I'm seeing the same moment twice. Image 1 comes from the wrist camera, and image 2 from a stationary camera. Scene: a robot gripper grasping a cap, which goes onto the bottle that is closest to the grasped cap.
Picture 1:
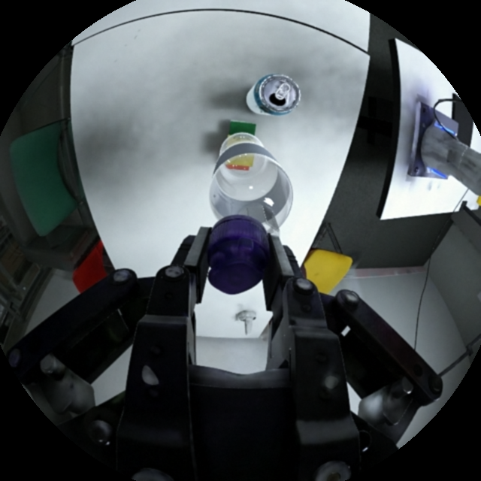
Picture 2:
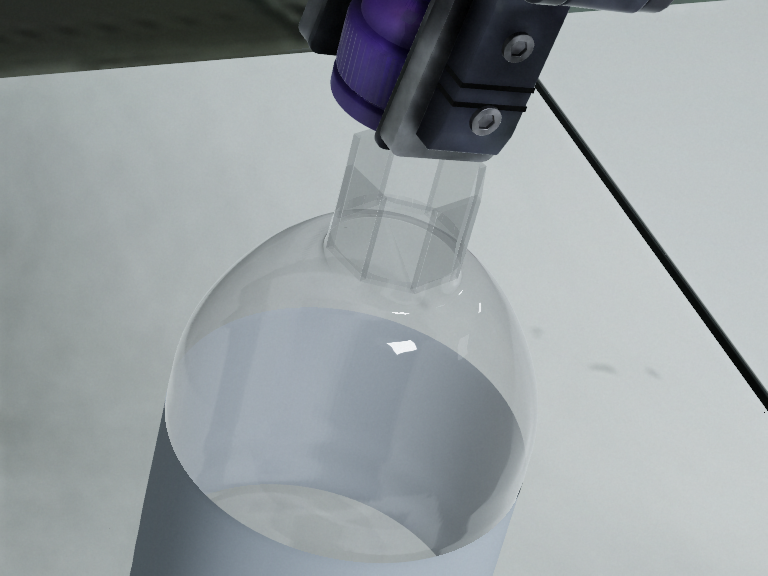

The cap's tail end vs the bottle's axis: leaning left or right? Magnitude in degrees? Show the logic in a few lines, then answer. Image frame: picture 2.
Leading end at (415, 97)
10 mm back along its center line: (426, 51)
If it were straight, that would be at (427, 53)
The difference has a component of 1.7 px left
At about 5.49 px/mm, that's 1.7 / 5.49 = 0.3 mm
Its tail end leans asin(0.3 / 10) = 2° that way, so its leading end points right
Final answer: left, 2 degrees
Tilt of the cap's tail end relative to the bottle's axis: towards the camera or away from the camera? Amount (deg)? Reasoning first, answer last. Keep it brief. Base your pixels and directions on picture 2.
Leading end at (415, 97)
10 mm back along its center line: (426, 51)
If it were straight, that would be at (427, 53)
The difference has a component of 1.7 px away from the camera
At about 3.04 px/mm, that's 1.7 / 3.04 = 0.6 mm
Its tail end leans asin(0.6 / 10) = 3° that way, so its leading end points towards the camera
Final answer: away, 3 degrees
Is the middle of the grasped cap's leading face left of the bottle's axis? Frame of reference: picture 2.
yes
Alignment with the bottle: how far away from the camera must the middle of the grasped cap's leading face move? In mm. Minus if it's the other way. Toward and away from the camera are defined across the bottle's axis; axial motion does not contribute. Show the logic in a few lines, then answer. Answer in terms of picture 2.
Picture 2: leading end at (415, 97), bottle at (417, 165)
Picture 1: leading end at (238, 239), bottle at (259, 240)
Let g be the gap along the axis, d the offset away from picture 2's camera, and s the offset to the right in picture 2
s ≈ -3.5 mm
In picture 2 it looks 12.1 mm out along the axis: 0.81 g + 0.59 d = 12.1
In picture 1 it looks -2.5 mm out along the axis: 0.66 g - 0.59 d - 0.47 s = -2.5
Solving: g = 5.4 mm, d = 13.1 mm
Final answer: -13.1
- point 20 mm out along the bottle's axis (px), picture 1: (263, 265)
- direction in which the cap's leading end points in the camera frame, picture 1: [0.03, -0.64, 0.77]
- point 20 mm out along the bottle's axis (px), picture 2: (441, 77)
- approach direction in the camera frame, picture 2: [-0.20, 0.76, 0.62]
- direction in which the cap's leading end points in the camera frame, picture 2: [-0.18, 0.80, 0.58]
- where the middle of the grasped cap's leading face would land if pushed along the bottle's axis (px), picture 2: (409, 120)
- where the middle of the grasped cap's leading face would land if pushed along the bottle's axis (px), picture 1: (238, 233)
